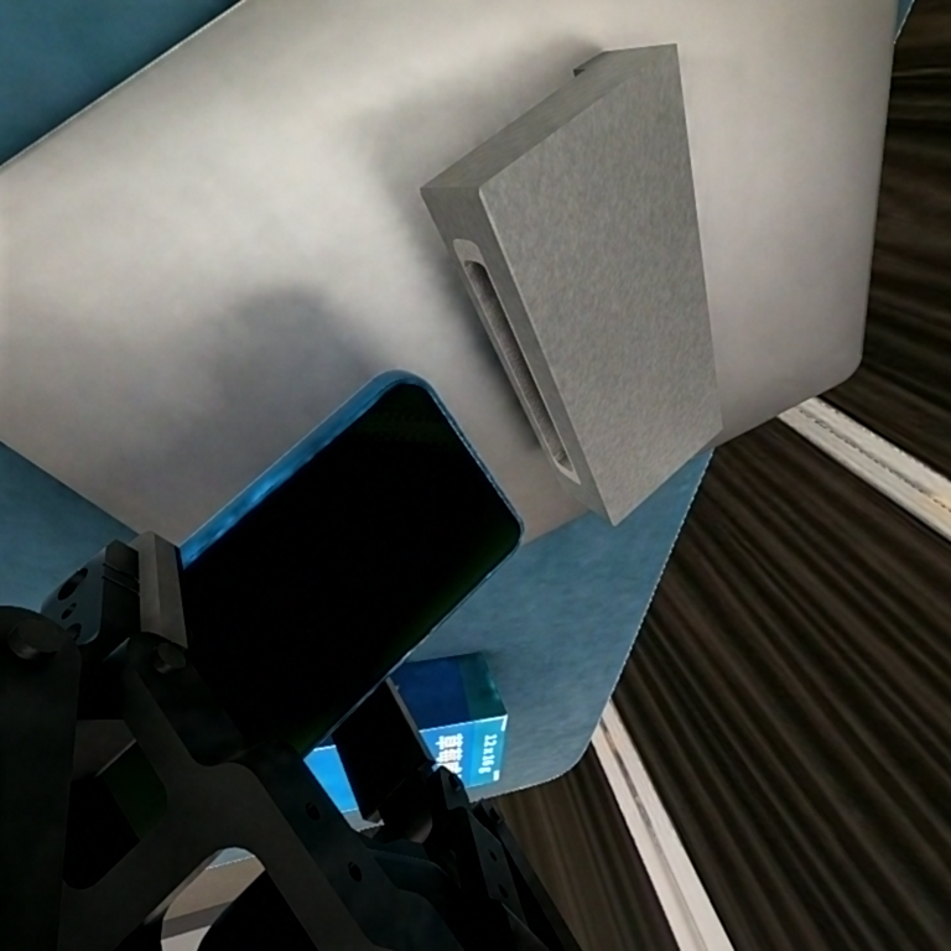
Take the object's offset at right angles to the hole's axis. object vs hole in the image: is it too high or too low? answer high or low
low
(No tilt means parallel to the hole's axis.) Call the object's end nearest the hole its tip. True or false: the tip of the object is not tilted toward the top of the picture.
False
